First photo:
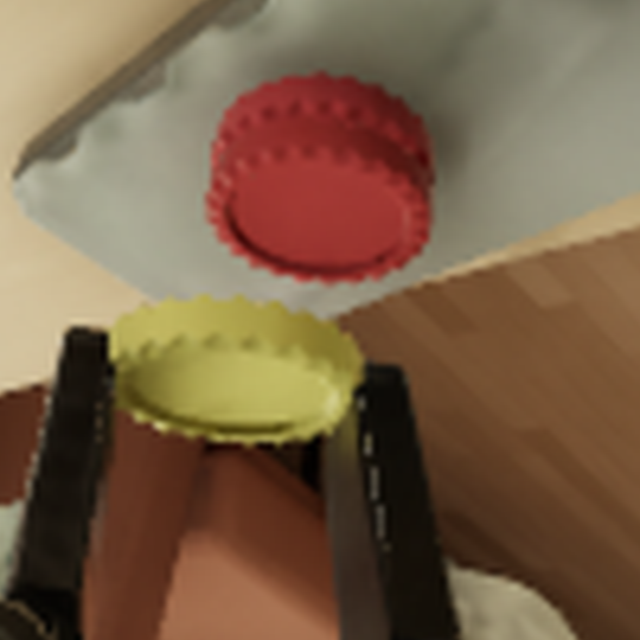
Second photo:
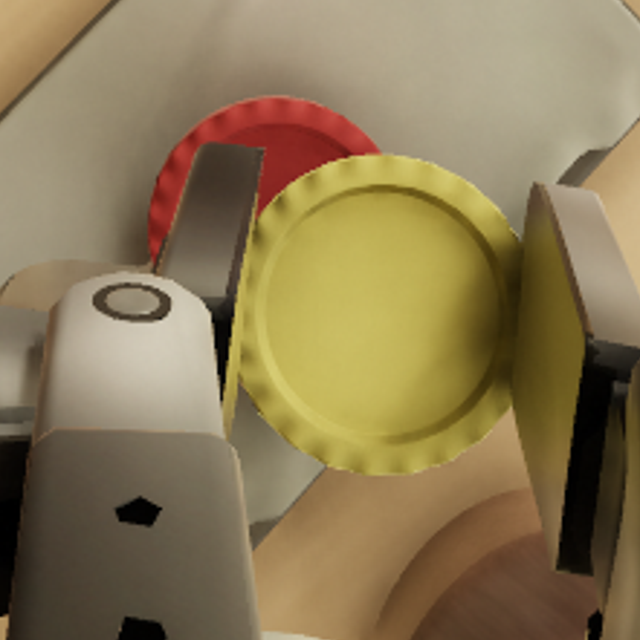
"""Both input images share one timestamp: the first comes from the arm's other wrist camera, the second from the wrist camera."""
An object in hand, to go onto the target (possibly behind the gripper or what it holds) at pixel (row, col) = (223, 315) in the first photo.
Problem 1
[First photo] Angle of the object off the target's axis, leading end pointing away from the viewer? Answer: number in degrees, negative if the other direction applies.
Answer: -5.3
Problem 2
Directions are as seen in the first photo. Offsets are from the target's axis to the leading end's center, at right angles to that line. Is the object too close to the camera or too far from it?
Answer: Too close
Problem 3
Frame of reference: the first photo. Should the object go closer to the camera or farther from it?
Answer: Farther
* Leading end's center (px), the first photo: [230, 352]
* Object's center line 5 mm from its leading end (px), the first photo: [228, 390]
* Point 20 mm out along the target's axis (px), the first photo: [304, 345]
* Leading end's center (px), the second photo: [379, 306]
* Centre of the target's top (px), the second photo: [277, 228]
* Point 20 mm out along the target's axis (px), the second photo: [292, 257]
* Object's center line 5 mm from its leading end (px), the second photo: [382, 312]
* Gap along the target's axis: 25 mm
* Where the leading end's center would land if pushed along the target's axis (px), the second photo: [348, 263]
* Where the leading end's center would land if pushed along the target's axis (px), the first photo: [253, 198]
